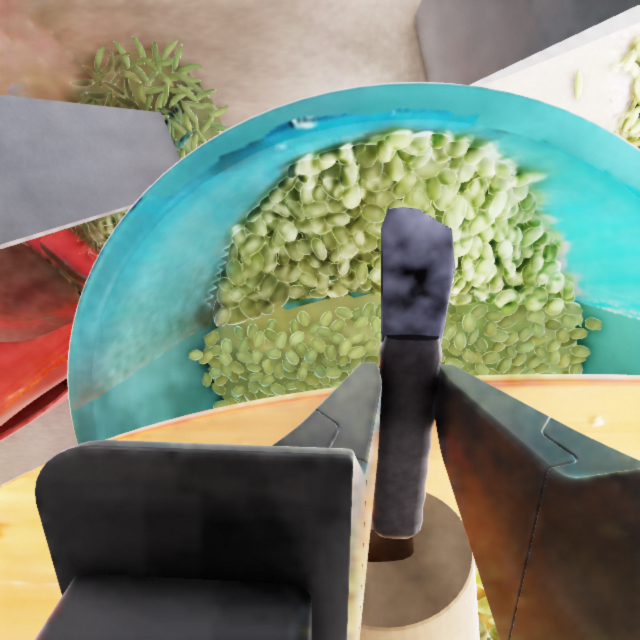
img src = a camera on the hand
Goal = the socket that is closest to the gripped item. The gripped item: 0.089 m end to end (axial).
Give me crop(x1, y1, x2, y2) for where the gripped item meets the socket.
crop(300, 350, 580, 630)
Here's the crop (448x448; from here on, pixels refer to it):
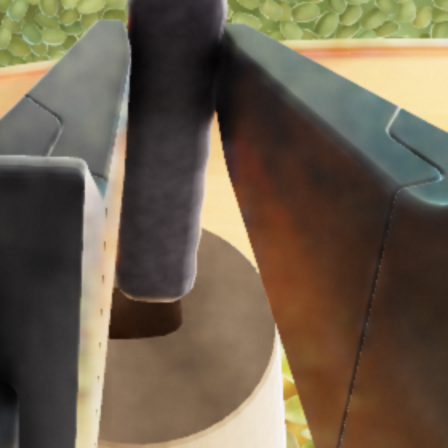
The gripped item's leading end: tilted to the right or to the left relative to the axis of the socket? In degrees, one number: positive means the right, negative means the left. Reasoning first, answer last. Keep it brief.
Leading end at (150, 291)
50 mm back along its center line: (174, 42)
If it were straight, that would be at (113, 42)
The difference has a component of 59.8 px to the right
At about 6.79 px/mm, that's 59.8 / 6.79 = 8.8 mm
Its back end leans asin(8.8 / 50) = 10° that way, so its leading end points to the left
Answer: -10
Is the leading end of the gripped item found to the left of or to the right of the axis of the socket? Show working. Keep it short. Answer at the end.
Leading end at (150, 291), socket at (135, 310)
Gap along the axis ≈ 7.3 mm
Pushed straight in, it lands at (155, 322)
Its miss has a component of 17.5 px to the right
Scale that way ≈ 5.57 px/mm
Offset = 17.5 / 5.57 = 3.1 mm
Answer: Right
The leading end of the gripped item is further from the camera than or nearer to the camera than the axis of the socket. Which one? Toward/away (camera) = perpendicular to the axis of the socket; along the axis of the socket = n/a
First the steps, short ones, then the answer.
Leading end at (150, 291), socket at (135, 310)
Gap along the axis ≈ 7.3 mm
Pushed straight in, it lands at (155, 322)
Its miss has a component of 13.9 px nearer to the camera
Scale that way ≈ 4.7 px/mm
Offset = 13.9 / 4.7 = 3.0 mm
Answer: Nearer
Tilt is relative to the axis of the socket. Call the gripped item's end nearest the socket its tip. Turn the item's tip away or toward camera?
toward
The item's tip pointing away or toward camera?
away
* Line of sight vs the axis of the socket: 42°
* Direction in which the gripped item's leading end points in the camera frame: [-0.01, 0.92, 0.39]
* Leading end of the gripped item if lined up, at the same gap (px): (131, 280)
